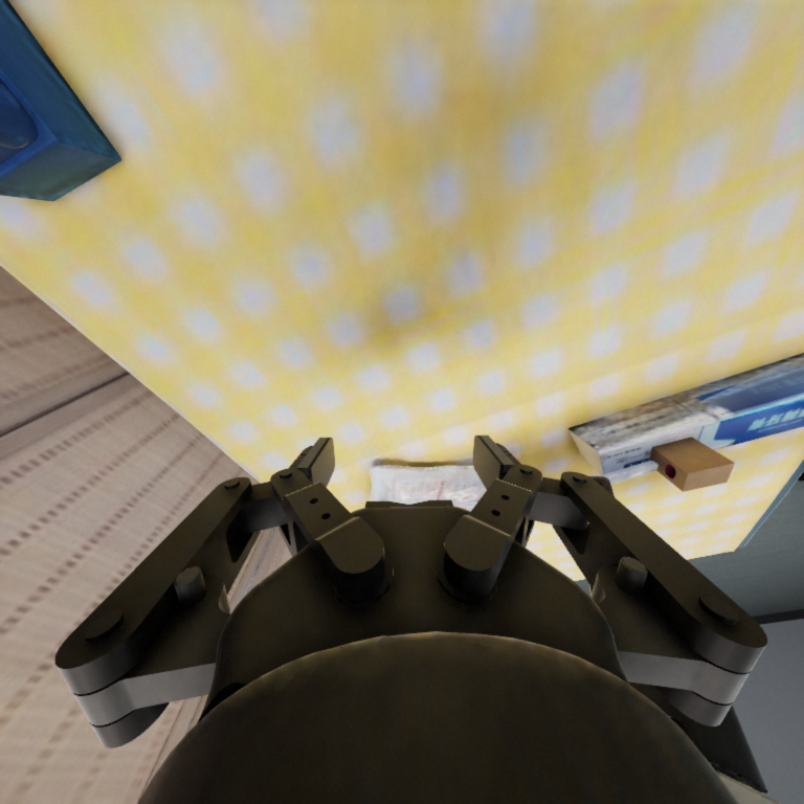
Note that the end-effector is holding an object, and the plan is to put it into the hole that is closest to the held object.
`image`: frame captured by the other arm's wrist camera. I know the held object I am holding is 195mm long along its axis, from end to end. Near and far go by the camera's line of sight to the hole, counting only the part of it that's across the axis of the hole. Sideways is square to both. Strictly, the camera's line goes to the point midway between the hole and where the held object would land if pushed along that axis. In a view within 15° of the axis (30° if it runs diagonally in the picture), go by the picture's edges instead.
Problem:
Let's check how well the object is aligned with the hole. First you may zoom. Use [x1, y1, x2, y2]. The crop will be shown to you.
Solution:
[590, 410, 700, 520]
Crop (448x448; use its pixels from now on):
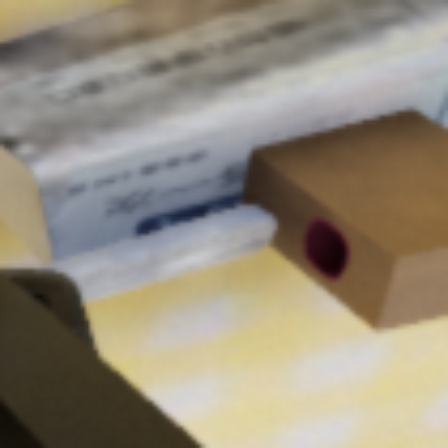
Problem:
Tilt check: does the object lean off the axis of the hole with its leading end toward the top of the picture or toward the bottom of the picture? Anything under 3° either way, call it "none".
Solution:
none
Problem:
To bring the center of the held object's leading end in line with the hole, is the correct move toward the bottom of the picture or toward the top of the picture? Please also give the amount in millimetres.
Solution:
9 mm down
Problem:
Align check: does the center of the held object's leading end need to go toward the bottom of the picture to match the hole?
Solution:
Yes
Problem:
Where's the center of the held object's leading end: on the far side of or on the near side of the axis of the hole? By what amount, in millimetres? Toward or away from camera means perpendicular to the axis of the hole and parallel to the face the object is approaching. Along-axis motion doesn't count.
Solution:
7 mm to the far side
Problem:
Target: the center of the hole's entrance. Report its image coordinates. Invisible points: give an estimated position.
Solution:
(325, 249)
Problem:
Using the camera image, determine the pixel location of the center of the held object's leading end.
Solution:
(271, 222)
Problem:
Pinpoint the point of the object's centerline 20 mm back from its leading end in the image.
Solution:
(188, 245)
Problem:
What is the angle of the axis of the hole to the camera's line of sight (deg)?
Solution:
60
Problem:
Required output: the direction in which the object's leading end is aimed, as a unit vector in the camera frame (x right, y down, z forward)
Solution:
[0.93, -0.33, -0.13]
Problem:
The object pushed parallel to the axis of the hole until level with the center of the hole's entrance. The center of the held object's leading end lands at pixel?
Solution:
(282, 219)
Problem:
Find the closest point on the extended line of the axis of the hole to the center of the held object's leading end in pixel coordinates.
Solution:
(314, 252)
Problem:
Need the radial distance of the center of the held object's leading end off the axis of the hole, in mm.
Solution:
11
